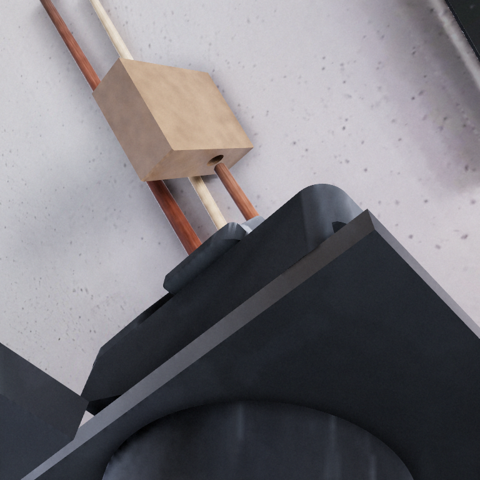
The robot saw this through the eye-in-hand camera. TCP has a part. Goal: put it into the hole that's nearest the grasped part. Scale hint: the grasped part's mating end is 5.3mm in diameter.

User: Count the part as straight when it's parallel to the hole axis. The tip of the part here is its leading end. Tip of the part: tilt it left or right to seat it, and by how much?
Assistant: Right by 2°

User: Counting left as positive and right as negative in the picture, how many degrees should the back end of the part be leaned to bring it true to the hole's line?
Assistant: 2°

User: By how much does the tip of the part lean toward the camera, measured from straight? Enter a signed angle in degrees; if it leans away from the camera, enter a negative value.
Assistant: -5°

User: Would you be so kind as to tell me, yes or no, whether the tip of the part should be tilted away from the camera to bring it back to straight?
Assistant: No
